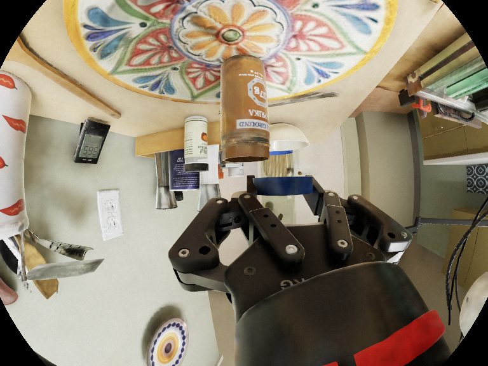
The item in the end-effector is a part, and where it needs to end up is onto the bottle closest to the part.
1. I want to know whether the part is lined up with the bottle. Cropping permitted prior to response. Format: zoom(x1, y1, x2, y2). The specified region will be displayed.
zoom(170, 50, 390, 270)
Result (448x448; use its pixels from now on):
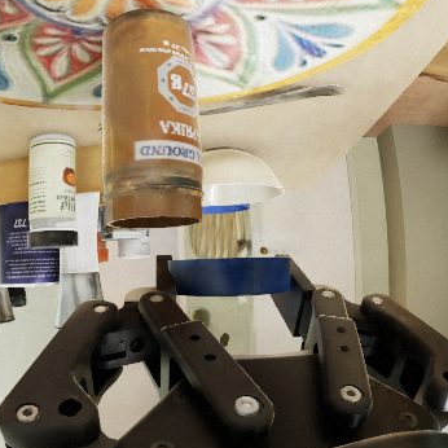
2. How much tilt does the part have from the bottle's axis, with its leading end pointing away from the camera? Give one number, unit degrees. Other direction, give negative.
0
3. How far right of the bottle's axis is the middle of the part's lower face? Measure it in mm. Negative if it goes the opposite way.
31.7
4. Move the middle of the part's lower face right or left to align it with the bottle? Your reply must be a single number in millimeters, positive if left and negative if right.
31.7
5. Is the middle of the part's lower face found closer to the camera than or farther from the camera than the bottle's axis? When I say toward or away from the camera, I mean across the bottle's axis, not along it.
Closer
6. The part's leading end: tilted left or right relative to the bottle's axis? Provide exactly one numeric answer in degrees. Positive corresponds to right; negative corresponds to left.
0
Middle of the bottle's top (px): [154, 223]
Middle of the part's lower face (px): [229, 258]
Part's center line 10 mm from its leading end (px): [229, 282]
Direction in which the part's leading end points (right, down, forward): [-0.03, -1.00, -0.01]
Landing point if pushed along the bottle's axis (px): [227, 216]
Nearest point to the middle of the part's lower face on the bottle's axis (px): [156, 261]
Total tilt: 1°
